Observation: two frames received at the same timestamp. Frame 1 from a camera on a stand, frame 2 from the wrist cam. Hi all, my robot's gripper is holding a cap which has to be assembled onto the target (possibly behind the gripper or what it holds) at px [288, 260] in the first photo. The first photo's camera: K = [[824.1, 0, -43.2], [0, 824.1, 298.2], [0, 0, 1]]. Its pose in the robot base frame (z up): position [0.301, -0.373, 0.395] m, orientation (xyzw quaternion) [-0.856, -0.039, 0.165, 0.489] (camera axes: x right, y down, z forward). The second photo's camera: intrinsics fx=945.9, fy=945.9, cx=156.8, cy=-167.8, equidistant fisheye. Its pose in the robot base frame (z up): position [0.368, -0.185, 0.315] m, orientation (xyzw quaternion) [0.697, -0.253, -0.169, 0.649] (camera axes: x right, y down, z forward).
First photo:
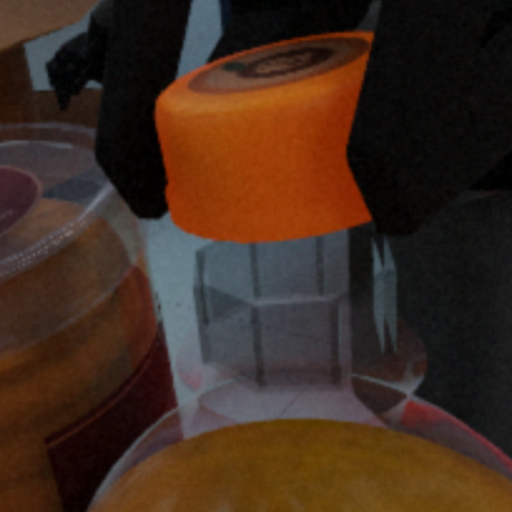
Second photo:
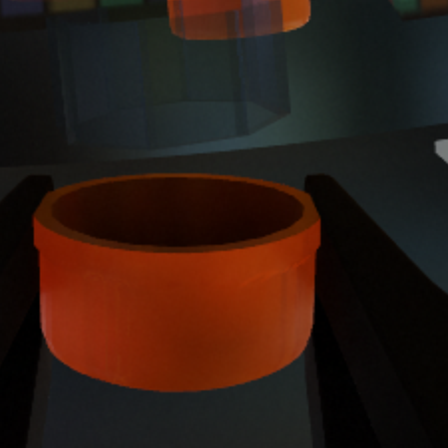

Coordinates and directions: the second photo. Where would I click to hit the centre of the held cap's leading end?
[177, 207]
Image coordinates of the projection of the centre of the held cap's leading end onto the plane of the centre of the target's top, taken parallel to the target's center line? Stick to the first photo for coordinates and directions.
[296, 251]
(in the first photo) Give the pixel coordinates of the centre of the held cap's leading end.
[293, 188]
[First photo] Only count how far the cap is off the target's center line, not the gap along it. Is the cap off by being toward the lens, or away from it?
Away from the lens, 2.3 mm.
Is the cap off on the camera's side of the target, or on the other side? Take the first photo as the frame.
the other side
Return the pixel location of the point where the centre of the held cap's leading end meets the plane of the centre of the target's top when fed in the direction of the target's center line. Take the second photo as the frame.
[169, 126]
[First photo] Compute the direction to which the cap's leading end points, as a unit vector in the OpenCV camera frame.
[0.29, 0.87, 0.39]
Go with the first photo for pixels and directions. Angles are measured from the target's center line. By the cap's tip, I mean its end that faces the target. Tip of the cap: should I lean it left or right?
Left.
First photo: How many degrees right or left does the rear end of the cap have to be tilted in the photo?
4° right.
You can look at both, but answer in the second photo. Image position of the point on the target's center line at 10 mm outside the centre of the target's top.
[179, 206]
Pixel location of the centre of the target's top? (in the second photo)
[171, 121]
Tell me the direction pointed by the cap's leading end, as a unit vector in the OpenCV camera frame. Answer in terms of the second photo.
[0.00, -0.99, 0.11]
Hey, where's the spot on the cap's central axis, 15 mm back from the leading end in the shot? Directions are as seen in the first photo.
[276, 76]
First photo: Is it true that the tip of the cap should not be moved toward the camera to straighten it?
Yes
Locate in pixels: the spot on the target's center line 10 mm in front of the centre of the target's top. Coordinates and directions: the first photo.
[284, 192]
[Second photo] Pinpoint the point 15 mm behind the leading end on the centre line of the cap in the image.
[176, 330]
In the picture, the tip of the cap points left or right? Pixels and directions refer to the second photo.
right
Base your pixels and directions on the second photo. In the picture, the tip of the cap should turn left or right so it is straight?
left
